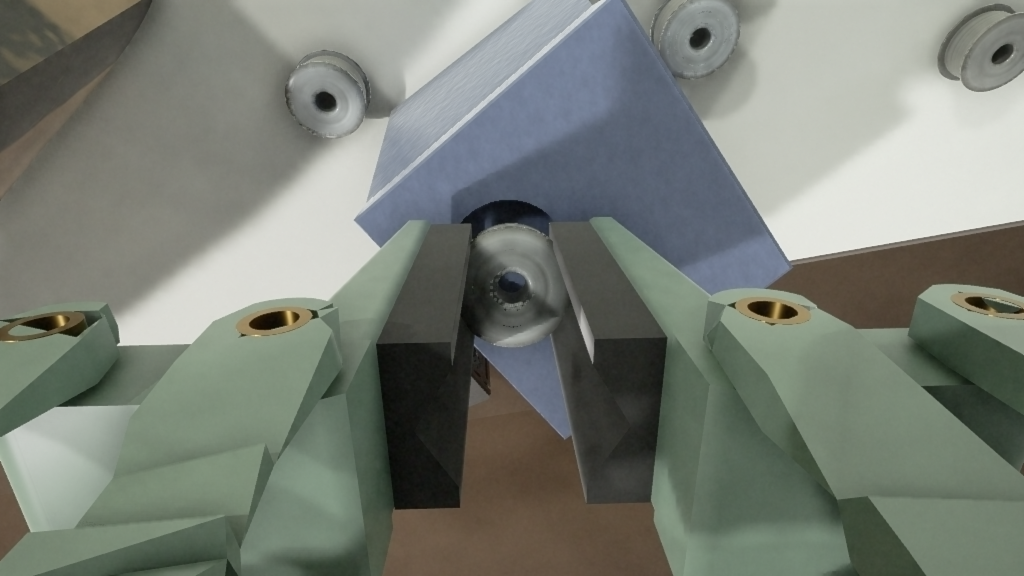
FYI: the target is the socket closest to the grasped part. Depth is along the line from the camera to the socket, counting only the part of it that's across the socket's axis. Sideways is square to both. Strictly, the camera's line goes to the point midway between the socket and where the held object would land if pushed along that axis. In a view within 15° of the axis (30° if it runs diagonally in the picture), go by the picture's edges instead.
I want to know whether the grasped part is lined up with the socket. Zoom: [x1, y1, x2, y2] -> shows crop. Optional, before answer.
[390, 160, 620, 390]
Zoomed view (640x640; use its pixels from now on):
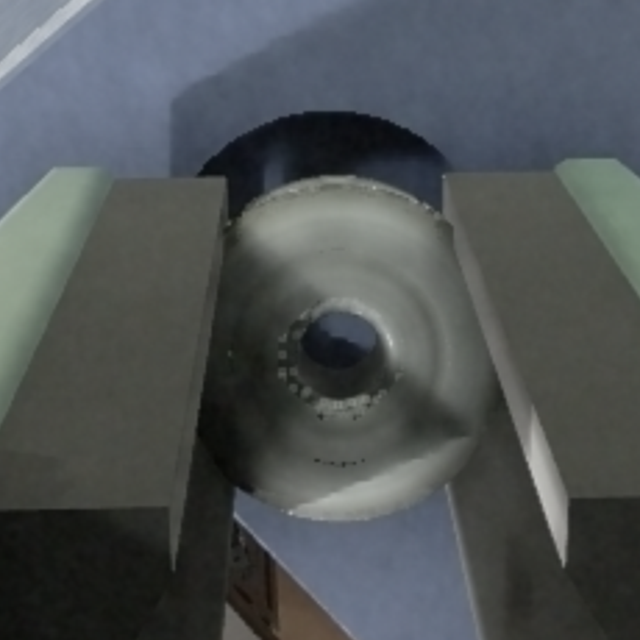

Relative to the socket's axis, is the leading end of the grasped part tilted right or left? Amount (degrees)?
2.2 degrees right

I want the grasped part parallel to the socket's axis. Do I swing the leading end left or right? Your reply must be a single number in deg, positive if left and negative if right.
+2.2

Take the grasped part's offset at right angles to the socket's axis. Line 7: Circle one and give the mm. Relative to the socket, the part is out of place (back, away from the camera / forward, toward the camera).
Back, away from the camera, 1.8 mm

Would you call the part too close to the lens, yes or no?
No

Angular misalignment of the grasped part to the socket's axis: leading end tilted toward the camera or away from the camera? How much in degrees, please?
11.0 degrees away

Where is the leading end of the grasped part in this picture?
(337, 329)

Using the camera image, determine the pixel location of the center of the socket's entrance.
(327, 275)

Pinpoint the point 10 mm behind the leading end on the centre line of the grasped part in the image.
(339, 353)

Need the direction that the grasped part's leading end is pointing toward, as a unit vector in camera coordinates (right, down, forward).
[-0.02, -0.17, 0.98]

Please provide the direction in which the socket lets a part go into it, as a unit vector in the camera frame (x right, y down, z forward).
[-0.12, -0.33, 0.94]

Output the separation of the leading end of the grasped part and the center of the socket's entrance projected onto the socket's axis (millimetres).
7.1

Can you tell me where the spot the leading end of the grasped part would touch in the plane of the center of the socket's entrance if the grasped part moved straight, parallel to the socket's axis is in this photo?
(326, 299)
